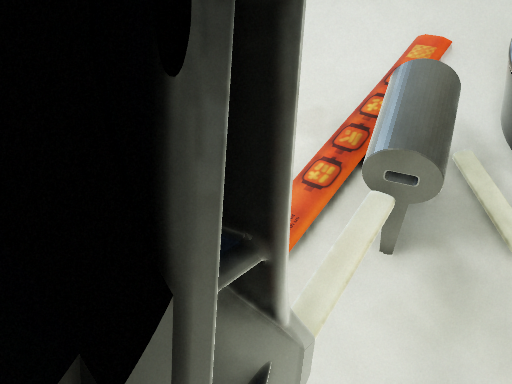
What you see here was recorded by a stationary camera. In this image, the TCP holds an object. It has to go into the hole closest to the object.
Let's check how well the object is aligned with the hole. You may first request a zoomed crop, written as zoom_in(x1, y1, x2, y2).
zoom_in(310, 150, 460, 300)
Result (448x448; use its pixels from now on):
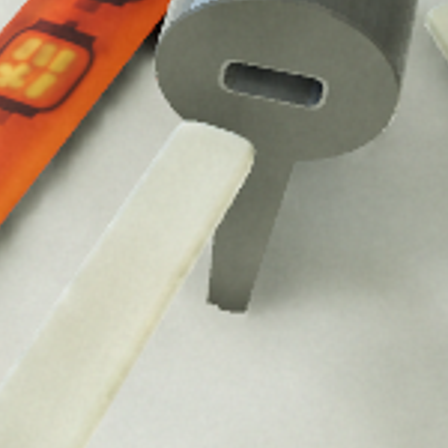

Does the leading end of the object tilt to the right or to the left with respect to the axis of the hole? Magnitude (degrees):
11 degrees right

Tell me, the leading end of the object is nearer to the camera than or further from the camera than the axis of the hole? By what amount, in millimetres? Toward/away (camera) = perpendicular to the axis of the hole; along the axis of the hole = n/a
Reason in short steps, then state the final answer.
Leading end at (220,136), hole at (272,84)
Gap along the axis ≈ 8.0 mm
Pushed straight in, it lands at (234,84)
Its miss has a component of 8.8 px further from the camera
Scale that way ≈ 5.73 px/mm
Offset = 8.8 / 5.73 = 1.5 mm
Answer: 1.5 mm further

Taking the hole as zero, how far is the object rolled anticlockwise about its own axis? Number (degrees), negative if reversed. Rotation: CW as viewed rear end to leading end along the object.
1

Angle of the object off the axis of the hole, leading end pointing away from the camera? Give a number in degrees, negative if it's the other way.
11

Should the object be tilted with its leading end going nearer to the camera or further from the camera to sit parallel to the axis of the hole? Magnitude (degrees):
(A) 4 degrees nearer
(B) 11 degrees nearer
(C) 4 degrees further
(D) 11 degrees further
B
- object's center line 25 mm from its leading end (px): (132,274)
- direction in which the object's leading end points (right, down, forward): [0.53, -0.56, 0.64]
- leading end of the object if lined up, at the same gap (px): (259,136)
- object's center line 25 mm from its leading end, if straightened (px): (171,317)
